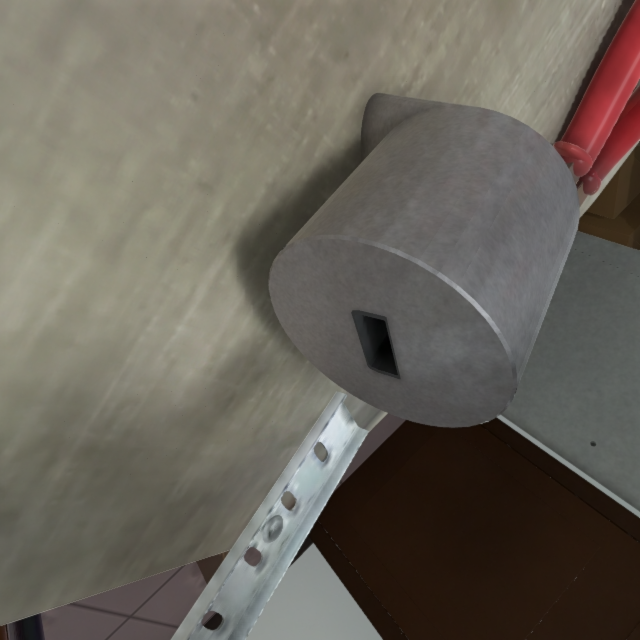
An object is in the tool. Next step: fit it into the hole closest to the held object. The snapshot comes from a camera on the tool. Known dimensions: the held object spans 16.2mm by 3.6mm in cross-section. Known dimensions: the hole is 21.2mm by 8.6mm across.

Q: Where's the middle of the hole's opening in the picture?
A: x=376, y=345

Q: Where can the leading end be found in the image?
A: x=352, y=411

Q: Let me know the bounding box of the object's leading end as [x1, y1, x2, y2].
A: [334, 390, 368, 431]

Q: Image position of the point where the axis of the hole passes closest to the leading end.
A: x=345, y=394

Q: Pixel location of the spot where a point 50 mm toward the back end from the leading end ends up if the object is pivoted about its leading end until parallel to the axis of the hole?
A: x=225, y=621

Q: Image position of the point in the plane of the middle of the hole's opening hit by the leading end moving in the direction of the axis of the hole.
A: x=381, y=363

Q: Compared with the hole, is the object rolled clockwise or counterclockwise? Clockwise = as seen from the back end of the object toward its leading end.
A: counterclockwise

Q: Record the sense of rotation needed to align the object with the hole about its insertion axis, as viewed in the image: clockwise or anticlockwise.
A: clockwise

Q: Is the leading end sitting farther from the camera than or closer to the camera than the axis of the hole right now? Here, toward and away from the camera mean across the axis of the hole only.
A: farther

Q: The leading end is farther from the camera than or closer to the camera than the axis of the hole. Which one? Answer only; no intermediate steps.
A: farther

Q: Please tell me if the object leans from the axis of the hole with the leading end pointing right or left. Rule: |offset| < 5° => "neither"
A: neither

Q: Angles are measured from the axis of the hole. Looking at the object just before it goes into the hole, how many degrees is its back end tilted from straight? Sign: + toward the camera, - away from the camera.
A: -2°

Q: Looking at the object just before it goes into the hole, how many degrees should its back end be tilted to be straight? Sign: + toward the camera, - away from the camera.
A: +2°
